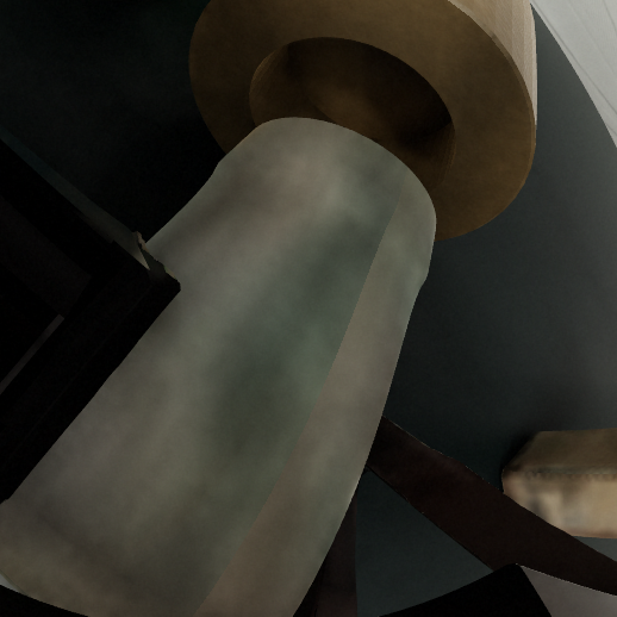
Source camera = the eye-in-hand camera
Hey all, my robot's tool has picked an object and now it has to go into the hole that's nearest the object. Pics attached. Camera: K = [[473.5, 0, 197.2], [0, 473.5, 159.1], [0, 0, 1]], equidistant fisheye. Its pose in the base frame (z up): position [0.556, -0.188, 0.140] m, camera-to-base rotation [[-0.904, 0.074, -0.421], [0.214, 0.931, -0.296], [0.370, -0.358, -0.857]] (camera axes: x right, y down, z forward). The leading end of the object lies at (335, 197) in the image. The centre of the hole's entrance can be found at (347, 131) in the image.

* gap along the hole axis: 19.1 mm
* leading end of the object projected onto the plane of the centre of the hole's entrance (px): (361, 137)
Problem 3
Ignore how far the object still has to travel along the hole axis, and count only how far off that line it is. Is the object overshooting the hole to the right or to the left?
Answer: right
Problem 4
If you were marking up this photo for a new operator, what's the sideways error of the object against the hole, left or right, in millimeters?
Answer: Right, 3.6 mm
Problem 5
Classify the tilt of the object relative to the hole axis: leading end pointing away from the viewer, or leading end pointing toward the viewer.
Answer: toward
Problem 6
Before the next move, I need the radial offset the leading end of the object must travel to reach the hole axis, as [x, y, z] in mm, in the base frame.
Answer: [2.2, -2.3, -1.6]
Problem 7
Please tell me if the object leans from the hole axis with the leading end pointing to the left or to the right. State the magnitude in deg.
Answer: 3° right
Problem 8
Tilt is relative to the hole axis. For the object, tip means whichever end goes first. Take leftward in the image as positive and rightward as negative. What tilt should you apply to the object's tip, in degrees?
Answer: 3°
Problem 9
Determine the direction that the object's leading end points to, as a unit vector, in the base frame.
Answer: [-0.73, -0.68, 0.08]
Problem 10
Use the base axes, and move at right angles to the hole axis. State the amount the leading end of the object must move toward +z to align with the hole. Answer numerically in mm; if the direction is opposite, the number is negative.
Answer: -1.6
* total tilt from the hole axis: 5°
